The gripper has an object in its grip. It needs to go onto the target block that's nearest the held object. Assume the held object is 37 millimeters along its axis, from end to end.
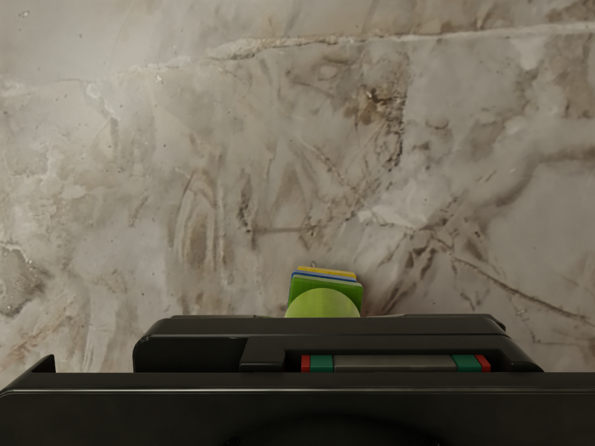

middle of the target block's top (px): (322, 318)
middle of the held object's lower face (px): (322, 324)
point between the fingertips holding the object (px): (322, 335)
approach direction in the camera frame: [0.05, 0.00, 1.00]
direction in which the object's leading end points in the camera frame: [0.04, -0.15, 0.99]
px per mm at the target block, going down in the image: 2.6
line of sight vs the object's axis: 20°
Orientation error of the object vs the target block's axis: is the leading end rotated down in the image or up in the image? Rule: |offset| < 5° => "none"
up
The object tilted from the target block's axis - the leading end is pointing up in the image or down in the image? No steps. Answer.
up
